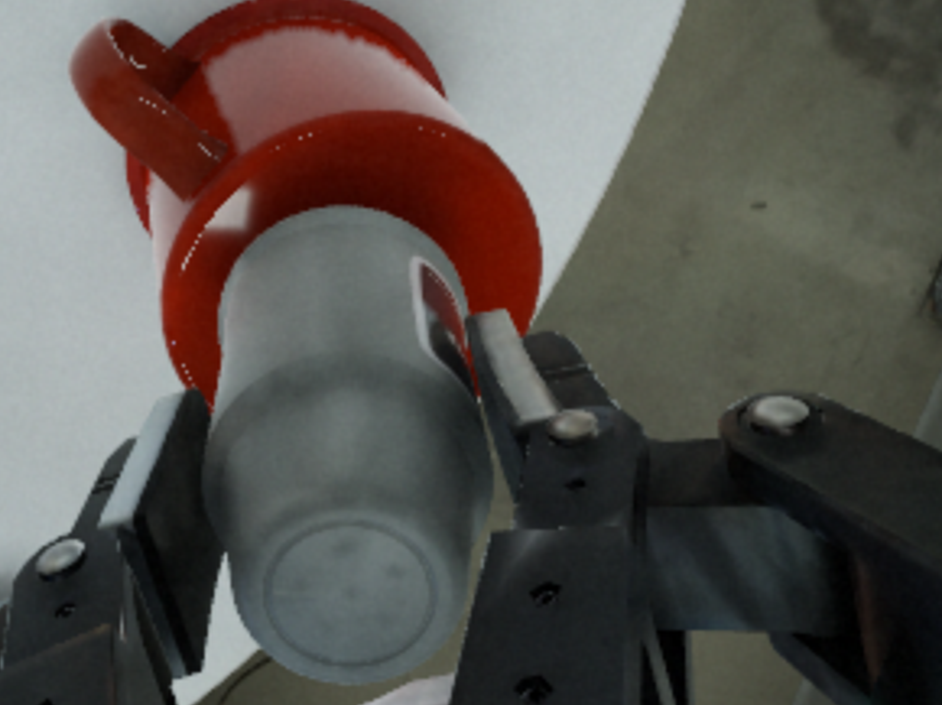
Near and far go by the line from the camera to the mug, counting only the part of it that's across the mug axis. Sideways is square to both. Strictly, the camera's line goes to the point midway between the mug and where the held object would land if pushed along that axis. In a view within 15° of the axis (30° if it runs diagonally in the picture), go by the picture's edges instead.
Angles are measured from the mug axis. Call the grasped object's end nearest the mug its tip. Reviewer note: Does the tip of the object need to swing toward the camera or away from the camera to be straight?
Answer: The tip needs to swing 12° toward the camera.

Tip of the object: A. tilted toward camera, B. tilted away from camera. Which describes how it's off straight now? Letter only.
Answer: B

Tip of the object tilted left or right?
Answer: Right

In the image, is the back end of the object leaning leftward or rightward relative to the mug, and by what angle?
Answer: Leftward, 9°

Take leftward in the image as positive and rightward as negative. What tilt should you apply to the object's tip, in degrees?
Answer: 9°

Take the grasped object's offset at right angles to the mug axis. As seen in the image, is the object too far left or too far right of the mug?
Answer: Too far left

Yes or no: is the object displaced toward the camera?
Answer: Yes
